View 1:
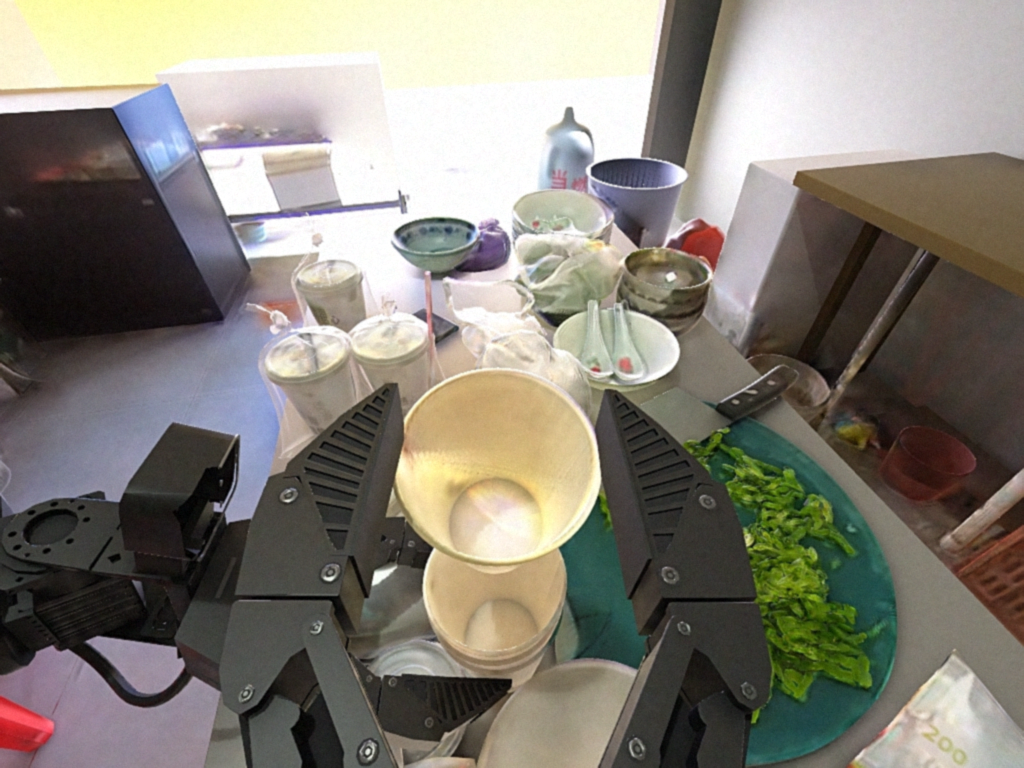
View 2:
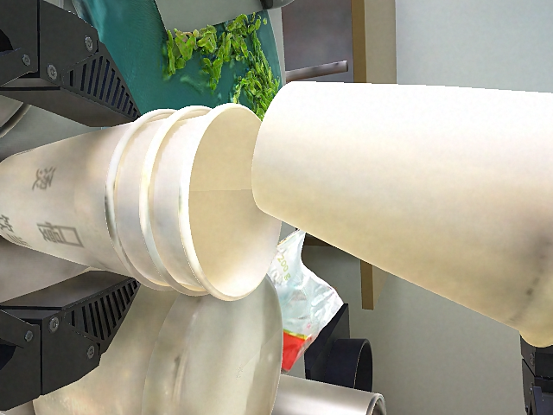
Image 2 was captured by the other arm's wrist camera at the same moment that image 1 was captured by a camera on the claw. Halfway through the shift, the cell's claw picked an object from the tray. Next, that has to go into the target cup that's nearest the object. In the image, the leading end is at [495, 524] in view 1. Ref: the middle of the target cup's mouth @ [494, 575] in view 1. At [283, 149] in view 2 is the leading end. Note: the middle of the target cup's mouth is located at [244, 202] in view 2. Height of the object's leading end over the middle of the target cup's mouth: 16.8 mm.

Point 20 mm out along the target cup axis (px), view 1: [493, 557]
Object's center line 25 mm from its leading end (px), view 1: [495, 511]
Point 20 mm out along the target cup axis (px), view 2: [289, 202]
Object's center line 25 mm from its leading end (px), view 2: [343, 164]
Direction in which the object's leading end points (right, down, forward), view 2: [-0.90, -0.28, 0.35]
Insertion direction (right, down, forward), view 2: [-0.91, -0.01, 0.41]
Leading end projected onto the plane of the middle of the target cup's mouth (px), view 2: [245, 151]
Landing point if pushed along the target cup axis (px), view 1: [496, 539]
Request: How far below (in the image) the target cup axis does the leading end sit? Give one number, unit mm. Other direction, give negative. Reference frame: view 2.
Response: -21.1
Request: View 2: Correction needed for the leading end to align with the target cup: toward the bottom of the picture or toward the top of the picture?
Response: Down
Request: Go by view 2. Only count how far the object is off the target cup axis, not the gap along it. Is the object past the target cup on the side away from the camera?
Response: Yes
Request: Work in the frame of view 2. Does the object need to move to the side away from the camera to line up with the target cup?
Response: No
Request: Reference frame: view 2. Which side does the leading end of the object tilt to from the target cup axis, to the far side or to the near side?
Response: Near side
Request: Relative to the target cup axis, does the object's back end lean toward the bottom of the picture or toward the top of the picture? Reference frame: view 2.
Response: Down
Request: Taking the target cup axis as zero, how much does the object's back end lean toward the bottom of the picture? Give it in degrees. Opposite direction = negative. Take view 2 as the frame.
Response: 16
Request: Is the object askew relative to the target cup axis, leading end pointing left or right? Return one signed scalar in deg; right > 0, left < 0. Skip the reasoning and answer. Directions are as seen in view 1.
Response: -1
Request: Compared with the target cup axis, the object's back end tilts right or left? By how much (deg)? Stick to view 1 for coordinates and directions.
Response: 1° right
